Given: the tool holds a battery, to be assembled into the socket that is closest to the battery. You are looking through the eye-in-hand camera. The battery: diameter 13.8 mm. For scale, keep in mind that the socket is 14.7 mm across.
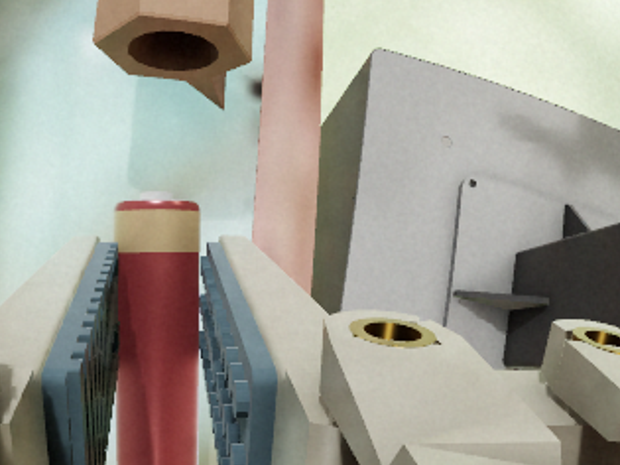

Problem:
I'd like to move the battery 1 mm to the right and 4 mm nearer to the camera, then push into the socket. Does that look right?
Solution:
Not yet. Swing the battery's back end 4° to the left and 10° nearer to the camera, pivoting on its leading end. Then make that move, and push it straight in.

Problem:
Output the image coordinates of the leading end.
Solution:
(156, 193)

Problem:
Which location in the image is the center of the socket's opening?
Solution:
(172, 52)

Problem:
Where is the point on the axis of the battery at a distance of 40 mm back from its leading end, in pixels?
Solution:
(156, 434)

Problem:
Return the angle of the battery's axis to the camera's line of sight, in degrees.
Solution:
85°

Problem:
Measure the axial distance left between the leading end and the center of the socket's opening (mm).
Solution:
24 mm

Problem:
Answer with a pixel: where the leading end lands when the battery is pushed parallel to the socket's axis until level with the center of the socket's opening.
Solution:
(167, 61)

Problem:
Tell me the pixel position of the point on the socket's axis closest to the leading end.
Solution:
(162, 187)
